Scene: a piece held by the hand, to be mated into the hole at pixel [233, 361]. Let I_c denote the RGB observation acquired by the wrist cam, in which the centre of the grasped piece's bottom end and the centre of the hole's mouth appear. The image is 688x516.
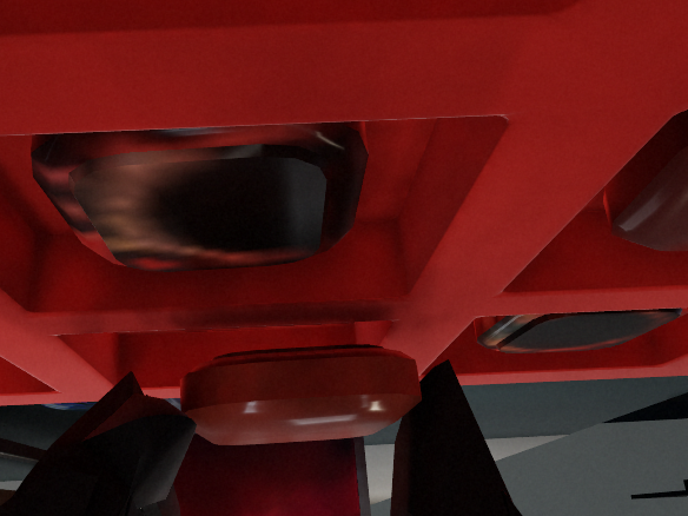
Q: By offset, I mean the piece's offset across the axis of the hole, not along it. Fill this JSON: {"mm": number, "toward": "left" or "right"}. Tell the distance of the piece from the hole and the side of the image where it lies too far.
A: {"mm": 10, "toward": "right"}
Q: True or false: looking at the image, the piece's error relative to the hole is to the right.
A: True
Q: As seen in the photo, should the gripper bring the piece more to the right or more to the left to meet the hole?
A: It should bring it more to the left.
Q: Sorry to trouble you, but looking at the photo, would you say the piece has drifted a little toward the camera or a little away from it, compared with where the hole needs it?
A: toward
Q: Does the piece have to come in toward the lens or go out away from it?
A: out
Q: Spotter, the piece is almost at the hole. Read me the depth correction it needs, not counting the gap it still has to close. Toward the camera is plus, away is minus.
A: -24 mm
